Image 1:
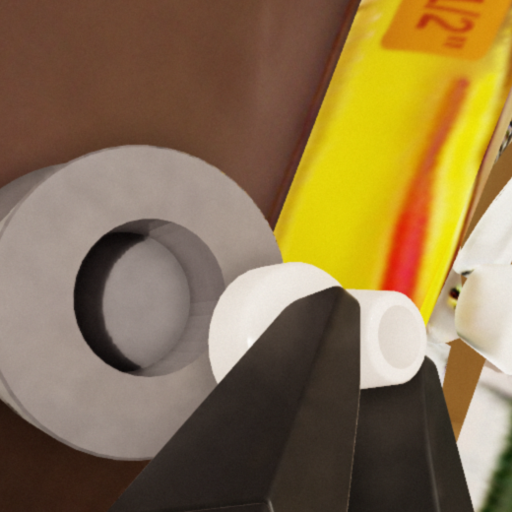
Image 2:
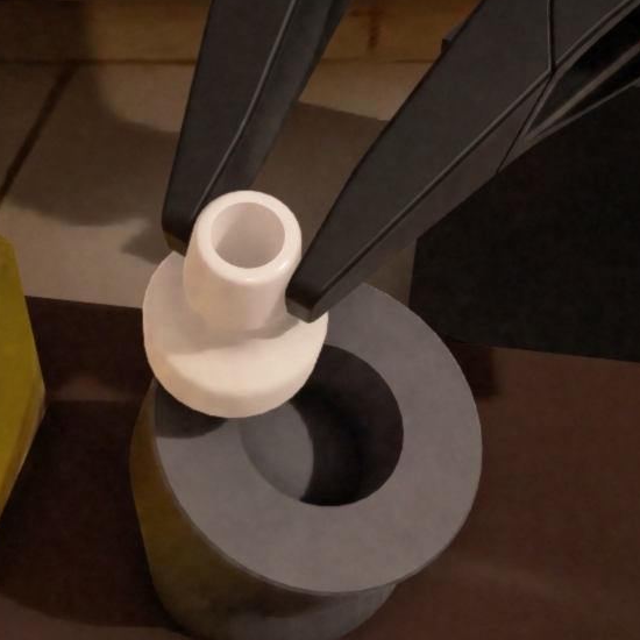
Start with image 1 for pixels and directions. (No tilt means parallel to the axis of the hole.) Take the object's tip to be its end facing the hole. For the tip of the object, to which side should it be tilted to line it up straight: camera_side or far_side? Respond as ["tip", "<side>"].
["tip", "far_side"]
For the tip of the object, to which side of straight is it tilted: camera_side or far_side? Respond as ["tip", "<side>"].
["tip", "camera_side"]
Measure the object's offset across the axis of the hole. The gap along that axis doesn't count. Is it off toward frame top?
No
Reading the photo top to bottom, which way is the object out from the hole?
Toward the bottom
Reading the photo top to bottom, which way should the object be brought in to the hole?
Toward the top
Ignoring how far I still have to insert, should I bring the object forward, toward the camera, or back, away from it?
I should bring it forward.
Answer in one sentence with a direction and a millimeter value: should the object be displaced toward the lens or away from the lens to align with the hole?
It should be displaced 16.0 mm toward the lens.
